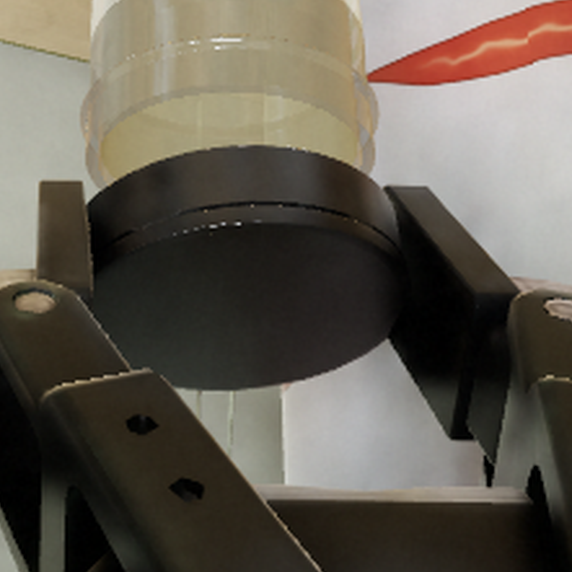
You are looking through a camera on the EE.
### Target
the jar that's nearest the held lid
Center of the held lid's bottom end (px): (227, 244)
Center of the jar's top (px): (226, 164)
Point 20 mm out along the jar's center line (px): (229, 279)
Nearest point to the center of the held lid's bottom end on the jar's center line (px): (228, 235)
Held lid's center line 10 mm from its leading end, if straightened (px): (229, 304)
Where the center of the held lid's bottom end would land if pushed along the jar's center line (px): (226, 175)
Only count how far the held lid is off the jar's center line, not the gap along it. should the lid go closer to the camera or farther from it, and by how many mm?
closer to the camera, 3 mm
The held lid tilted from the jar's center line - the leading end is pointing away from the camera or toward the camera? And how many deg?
Away, 7°
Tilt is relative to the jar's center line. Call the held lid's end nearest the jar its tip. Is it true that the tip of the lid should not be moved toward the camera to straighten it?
No
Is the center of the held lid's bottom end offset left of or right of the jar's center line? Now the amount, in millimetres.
0 mm
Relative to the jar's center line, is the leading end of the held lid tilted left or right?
Left
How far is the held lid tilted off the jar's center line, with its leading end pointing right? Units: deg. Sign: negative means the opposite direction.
-5
